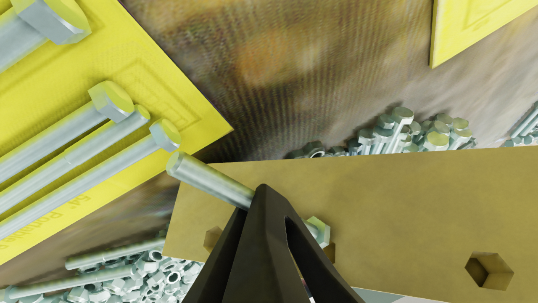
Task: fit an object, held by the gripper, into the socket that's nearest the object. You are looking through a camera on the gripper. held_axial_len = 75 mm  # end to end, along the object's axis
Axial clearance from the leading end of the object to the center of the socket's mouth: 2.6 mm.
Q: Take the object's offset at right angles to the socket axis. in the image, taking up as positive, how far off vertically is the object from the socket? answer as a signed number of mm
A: +6 mm
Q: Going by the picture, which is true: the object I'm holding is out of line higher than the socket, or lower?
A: higher
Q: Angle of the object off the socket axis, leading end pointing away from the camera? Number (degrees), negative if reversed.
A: -18
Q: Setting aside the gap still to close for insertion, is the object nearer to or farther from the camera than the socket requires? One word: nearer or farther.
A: farther
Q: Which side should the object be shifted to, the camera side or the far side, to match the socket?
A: The camera side, 2 mm.
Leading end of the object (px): (317, 235)
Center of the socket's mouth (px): (319, 251)
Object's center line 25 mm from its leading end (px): (284, 218)
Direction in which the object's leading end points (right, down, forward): [0.65, 0.47, 0.60]
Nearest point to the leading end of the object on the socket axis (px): (318, 251)
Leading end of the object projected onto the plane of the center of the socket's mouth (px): (319, 236)
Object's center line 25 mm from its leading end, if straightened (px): (299, 227)
